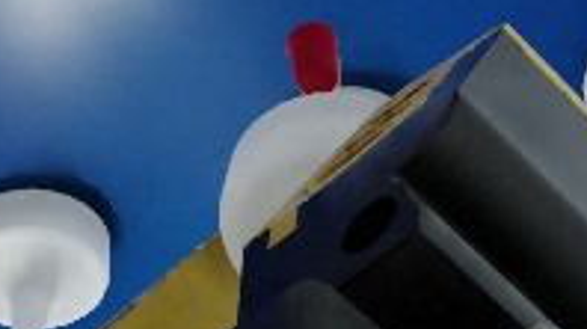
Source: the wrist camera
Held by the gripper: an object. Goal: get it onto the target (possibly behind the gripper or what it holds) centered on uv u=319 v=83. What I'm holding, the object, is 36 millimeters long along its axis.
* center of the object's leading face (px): (339, 189)
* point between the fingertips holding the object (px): (335, 195)
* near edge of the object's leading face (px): (325, 90)
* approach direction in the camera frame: [-0.06, -0.67, 0.74]
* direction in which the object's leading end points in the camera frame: [0.14, -0.53, 0.84]
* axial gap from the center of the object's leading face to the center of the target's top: 22.2 mm
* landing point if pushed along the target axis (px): (321, 92)

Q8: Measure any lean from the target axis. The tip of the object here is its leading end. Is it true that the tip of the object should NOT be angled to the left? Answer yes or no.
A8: no

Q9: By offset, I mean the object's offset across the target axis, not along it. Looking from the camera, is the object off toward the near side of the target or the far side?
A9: Far side

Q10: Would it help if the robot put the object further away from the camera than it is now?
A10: No

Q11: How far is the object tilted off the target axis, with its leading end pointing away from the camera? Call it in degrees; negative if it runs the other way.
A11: 12

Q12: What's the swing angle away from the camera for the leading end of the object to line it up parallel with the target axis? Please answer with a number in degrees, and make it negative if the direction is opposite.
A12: -12
